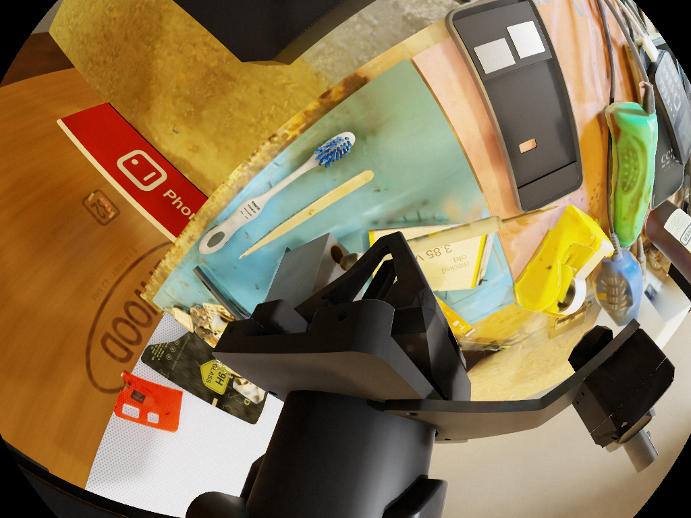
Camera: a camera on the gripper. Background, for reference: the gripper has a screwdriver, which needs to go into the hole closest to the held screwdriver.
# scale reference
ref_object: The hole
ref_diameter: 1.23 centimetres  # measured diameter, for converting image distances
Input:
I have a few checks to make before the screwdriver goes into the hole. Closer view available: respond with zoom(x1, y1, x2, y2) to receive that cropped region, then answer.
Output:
zoom(290, 230, 390, 330)
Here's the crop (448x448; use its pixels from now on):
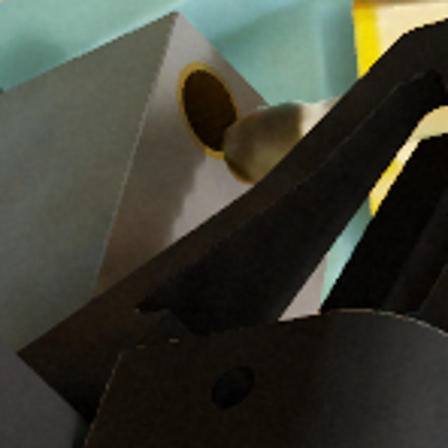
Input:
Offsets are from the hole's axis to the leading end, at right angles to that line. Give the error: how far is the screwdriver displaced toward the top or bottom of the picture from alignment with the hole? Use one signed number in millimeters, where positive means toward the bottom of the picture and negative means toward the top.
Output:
+8 mm
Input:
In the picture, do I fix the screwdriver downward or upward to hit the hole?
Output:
Fix it upward in the picture.
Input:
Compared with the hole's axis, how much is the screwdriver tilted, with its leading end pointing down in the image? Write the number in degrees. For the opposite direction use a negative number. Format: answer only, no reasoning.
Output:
-4
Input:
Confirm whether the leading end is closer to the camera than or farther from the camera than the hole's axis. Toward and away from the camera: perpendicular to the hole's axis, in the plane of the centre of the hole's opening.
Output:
Farther
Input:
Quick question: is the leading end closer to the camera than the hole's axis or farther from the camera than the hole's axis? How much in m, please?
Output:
Farther, 0.002 m
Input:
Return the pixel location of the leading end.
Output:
(241, 154)
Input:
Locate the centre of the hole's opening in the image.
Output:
(210, 110)
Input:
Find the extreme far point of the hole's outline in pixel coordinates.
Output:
(233, 102)
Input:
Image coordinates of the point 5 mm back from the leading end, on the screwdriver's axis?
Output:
(269, 146)
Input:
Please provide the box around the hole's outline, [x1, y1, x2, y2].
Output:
[182, 69, 237, 151]
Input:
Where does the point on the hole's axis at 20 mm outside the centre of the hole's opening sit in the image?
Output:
(324, 65)
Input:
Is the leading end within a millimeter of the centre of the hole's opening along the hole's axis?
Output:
Yes
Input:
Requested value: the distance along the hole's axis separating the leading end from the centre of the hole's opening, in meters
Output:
0.001 m
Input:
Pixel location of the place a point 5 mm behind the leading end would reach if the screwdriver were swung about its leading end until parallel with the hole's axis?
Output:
(268, 144)
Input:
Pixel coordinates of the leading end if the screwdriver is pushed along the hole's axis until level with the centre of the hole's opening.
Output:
(237, 155)
